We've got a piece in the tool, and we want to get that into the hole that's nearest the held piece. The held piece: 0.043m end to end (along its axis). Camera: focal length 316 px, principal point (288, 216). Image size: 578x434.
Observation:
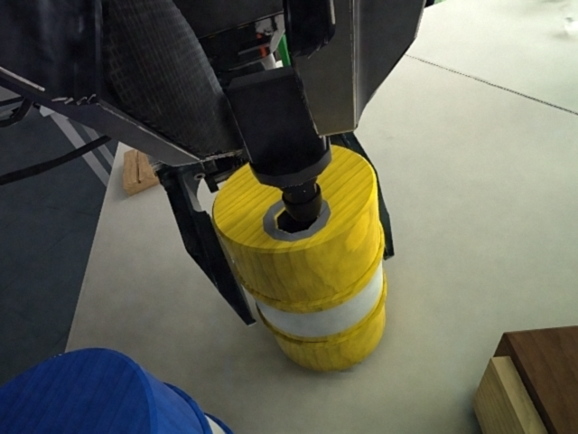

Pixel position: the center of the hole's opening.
(296, 215)
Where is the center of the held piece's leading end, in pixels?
(306, 211)
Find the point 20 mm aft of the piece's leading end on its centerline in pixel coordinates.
(291, 159)
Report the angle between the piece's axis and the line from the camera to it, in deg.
48.1
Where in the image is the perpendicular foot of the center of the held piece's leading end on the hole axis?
(295, 212)
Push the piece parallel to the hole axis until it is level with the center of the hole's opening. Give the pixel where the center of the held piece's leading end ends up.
(307, 214)
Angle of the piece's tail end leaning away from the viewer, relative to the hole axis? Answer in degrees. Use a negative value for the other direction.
-1.2
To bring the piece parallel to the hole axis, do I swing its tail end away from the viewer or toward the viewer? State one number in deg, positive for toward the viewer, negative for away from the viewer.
-1.2
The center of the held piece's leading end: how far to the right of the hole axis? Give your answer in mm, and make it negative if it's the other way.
+3.5
